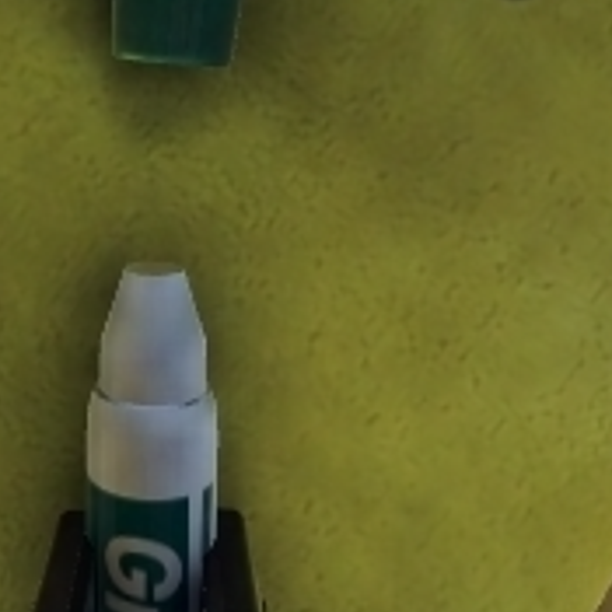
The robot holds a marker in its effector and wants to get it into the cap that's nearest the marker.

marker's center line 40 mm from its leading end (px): x=150, y=555

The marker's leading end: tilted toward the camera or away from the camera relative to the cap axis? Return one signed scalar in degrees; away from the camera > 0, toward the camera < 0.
-1
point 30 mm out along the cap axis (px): x=153, y=282

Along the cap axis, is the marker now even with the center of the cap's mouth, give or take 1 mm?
no
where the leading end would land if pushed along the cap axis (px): x=171, y=62
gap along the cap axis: 28.1 mm

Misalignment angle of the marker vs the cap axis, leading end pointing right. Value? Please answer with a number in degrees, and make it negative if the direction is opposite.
-4

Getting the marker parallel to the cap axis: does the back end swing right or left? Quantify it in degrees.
left, 4 degrees
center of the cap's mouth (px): x=171, y=62
